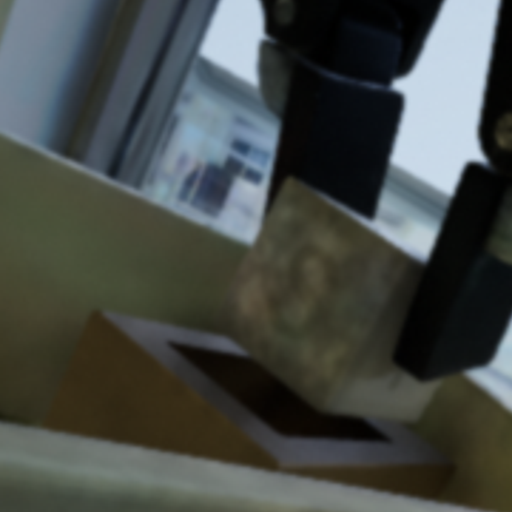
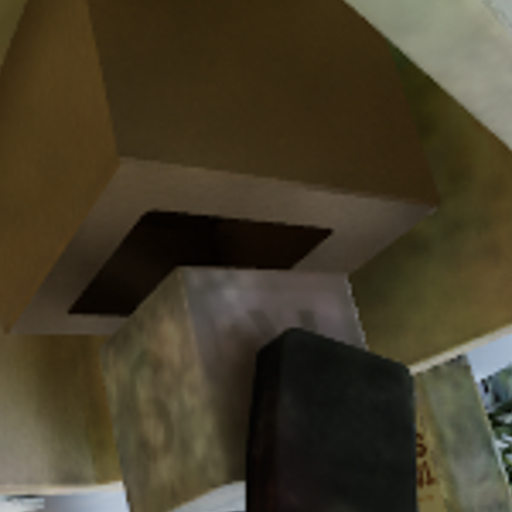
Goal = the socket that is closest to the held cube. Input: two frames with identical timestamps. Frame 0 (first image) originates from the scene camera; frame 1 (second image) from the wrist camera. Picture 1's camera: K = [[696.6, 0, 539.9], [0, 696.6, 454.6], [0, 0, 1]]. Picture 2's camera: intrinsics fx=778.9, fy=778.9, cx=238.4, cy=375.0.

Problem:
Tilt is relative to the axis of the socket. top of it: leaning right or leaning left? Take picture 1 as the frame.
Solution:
right
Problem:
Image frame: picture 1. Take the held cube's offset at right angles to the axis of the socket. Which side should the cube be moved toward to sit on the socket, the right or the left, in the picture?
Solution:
left
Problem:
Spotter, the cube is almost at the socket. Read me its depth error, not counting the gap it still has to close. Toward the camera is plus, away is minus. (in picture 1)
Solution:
-1.6 mm
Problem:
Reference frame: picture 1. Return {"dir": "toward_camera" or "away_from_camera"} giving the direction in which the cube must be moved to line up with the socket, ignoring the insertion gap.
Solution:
{"dir": "toward_camera"}
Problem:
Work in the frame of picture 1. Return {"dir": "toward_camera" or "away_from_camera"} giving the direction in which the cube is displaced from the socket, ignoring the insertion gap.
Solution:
{"dir": "away_from_camera"}
